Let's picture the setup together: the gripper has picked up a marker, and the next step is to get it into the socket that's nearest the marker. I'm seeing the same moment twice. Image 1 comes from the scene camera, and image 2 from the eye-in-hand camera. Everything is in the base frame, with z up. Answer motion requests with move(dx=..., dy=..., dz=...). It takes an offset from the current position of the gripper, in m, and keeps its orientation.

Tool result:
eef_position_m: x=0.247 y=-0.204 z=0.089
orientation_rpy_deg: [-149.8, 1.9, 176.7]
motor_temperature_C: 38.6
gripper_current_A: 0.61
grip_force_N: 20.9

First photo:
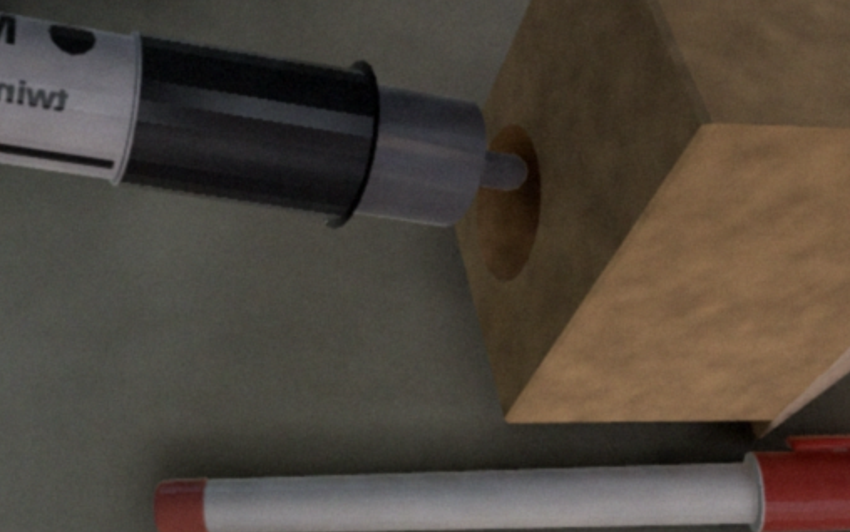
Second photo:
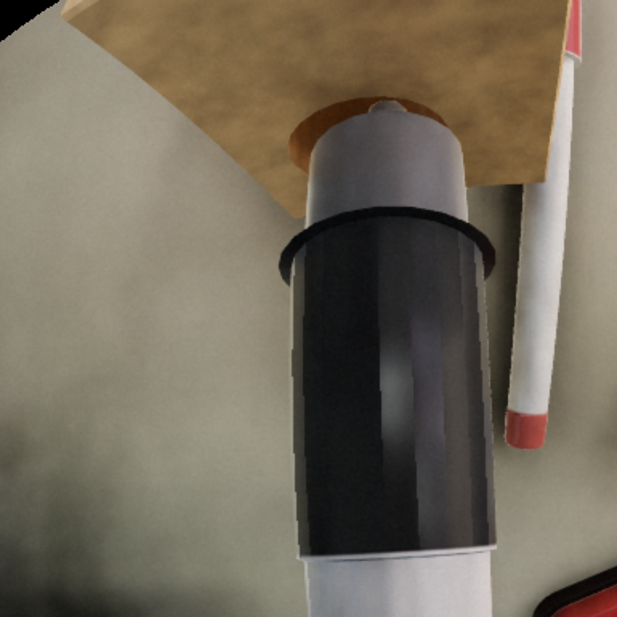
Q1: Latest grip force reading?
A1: 20.9 N
